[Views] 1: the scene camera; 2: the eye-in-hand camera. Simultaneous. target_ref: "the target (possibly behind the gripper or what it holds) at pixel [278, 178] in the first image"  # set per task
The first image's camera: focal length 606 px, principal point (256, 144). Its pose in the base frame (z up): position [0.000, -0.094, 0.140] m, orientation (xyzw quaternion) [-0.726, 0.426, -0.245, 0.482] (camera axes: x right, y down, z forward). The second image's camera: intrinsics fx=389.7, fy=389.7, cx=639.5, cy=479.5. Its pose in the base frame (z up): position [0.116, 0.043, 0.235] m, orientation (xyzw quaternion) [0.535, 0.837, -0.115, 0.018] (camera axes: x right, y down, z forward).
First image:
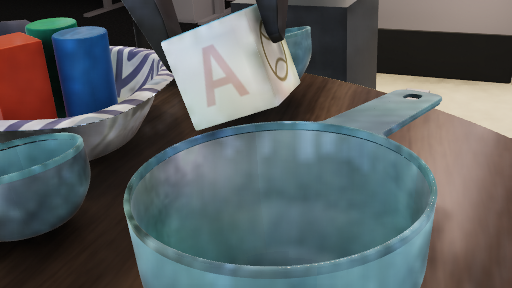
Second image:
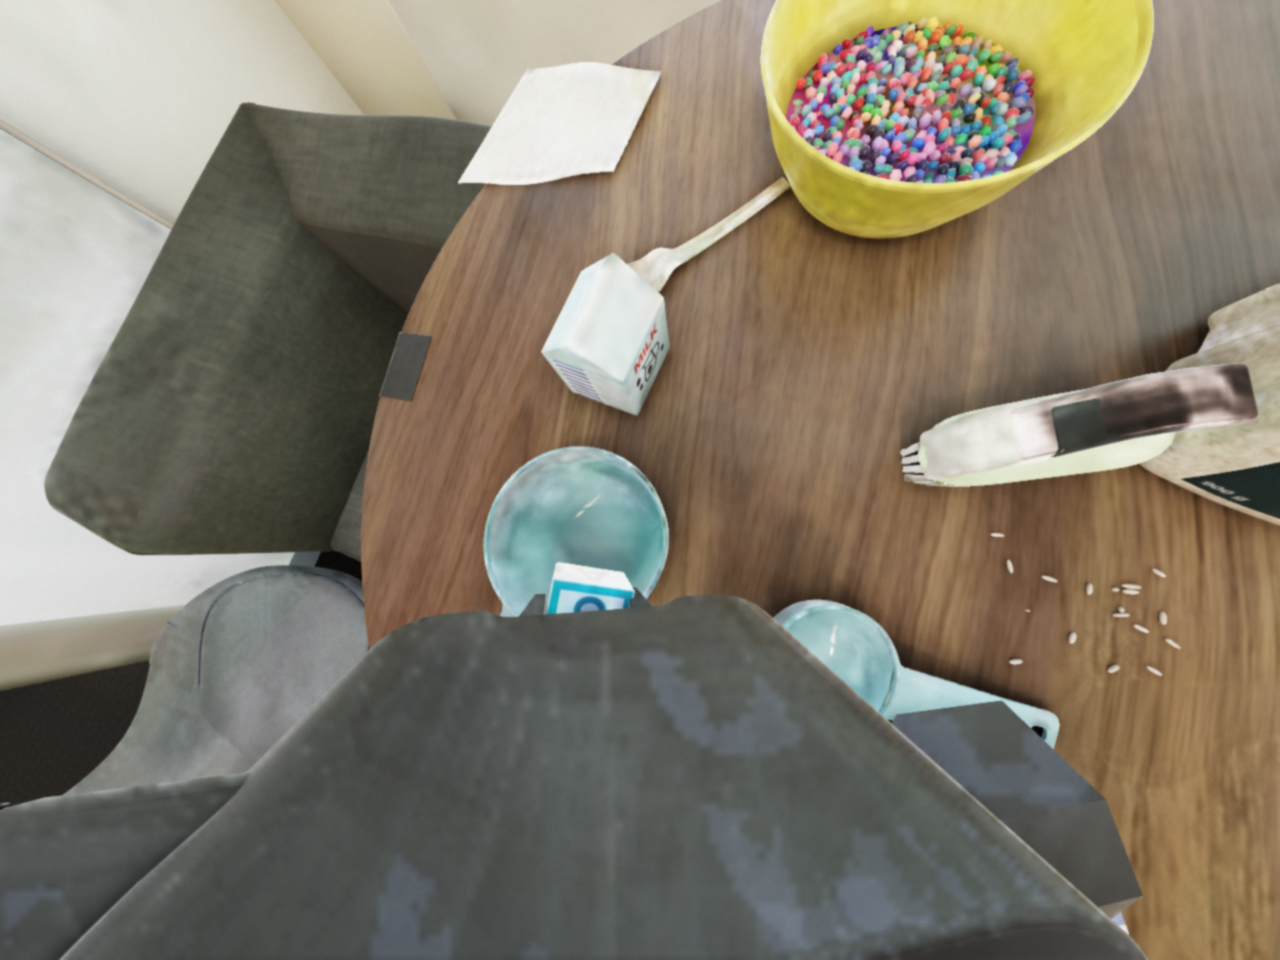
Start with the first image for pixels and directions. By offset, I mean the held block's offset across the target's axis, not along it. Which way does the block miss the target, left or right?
left

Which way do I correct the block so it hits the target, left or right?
right

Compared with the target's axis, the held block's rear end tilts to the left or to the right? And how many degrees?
left, 17.4 degrees

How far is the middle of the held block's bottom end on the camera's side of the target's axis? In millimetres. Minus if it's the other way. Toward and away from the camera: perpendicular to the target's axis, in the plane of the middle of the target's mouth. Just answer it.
-28

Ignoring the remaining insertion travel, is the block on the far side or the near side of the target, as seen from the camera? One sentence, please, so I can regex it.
It is on the far side.

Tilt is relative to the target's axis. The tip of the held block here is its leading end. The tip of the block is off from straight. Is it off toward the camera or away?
toward

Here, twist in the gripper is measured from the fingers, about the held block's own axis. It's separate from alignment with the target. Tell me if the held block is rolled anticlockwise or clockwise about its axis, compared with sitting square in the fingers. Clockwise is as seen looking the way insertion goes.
clockwise
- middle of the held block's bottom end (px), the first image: (250, 106)
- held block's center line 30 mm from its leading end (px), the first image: (217, 19)
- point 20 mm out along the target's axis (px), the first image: (275, 115)
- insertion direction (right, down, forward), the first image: [0.05, 0.91, 0.42]
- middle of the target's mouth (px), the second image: (571, 537)
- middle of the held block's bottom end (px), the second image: (584, 601)
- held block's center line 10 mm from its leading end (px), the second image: (585, 608)
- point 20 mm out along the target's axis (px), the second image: (556, 536)
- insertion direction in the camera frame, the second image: [0.15, 0.17, 0.97]
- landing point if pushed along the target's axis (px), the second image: (592, 598)
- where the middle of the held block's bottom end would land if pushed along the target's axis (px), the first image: (252, 140)
